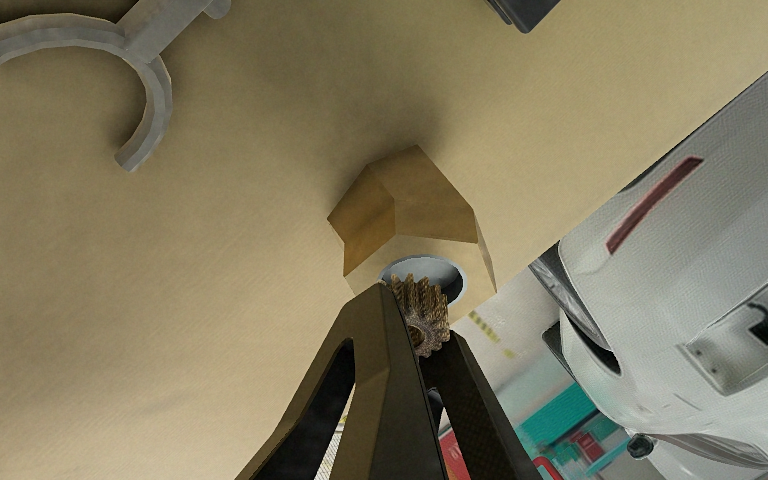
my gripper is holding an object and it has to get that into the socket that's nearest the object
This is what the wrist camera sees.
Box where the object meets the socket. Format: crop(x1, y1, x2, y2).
crop(290, 190, 530, 430)
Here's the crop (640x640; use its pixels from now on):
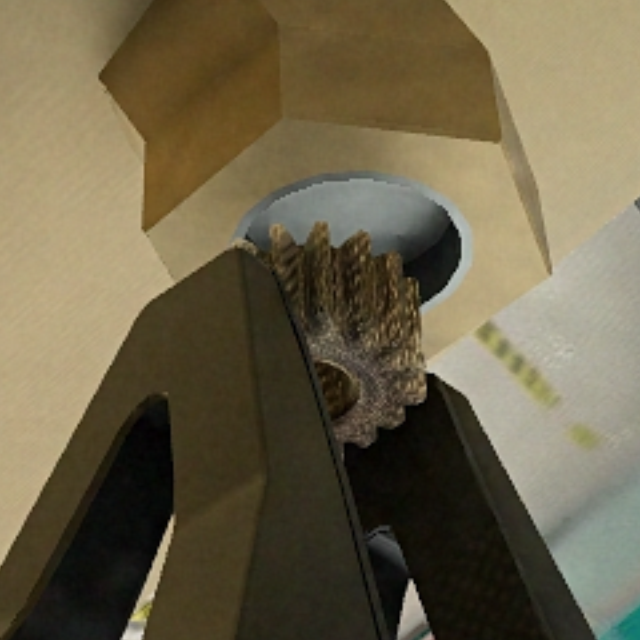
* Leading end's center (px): [306, 303]
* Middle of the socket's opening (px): [350, 255]
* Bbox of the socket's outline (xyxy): [239, 179, 461, 325]
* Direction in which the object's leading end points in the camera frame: [0.00, -0.64, 0.76]
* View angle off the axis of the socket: 49°
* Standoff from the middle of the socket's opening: 0.0086 m
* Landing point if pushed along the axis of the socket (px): [303, 234]
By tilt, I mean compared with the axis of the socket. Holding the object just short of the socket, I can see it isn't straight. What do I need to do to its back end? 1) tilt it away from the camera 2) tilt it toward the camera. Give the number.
1
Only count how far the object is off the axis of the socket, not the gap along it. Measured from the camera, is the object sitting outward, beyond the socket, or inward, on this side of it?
Inward
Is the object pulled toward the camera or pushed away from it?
pulled
